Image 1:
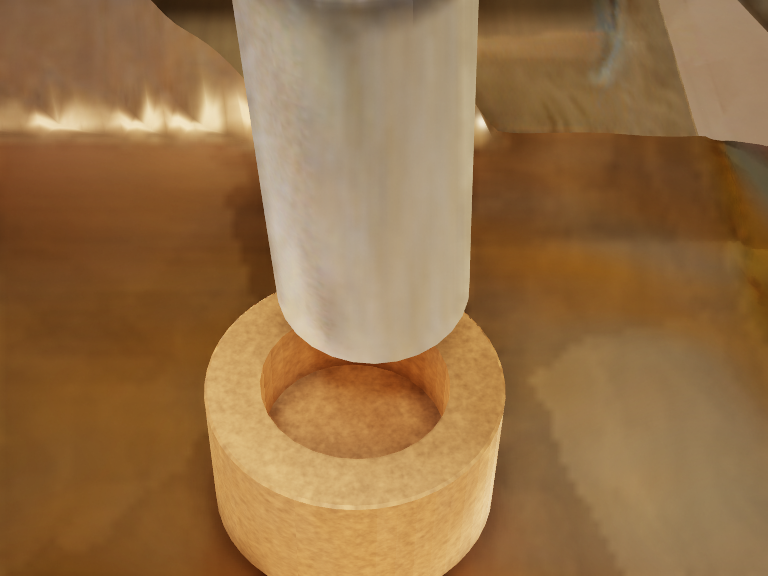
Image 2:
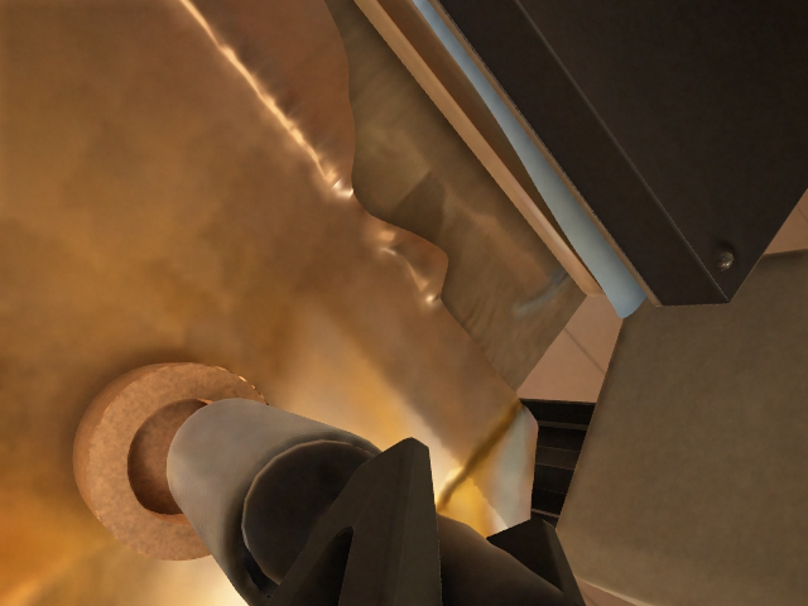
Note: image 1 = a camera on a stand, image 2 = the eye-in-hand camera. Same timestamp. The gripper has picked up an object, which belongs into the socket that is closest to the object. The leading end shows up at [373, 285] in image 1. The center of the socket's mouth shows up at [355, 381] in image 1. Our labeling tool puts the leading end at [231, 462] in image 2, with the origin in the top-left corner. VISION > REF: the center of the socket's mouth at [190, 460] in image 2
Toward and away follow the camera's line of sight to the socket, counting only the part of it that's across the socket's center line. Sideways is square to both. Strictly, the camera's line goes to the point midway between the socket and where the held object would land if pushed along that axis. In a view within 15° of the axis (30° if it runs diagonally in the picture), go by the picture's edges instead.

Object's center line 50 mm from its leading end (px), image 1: [370, 119]
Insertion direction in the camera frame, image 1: [-0.02, 0.69, 0.73]
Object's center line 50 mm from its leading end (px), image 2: [271, 494]
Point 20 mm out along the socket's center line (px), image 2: [206, 467]
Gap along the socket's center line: 24.7 mm
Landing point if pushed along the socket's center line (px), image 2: [210, 454]
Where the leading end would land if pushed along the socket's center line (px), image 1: [371, 360]

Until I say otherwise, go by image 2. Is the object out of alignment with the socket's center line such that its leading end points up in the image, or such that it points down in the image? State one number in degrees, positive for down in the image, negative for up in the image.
-4.8

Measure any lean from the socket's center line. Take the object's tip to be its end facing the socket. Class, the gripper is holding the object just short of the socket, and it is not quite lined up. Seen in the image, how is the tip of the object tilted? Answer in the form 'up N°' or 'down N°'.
up 4.8°

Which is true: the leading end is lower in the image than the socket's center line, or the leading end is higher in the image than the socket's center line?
Higher

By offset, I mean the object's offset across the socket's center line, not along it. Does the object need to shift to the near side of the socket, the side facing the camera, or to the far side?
near

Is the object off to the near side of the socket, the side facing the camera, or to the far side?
far

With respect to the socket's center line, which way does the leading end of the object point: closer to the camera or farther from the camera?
Farther

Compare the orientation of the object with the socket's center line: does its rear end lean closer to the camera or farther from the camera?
Closer

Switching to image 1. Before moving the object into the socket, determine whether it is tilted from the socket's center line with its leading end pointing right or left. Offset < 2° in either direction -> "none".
none

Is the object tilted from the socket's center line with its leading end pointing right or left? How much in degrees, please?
Right, 1.4°
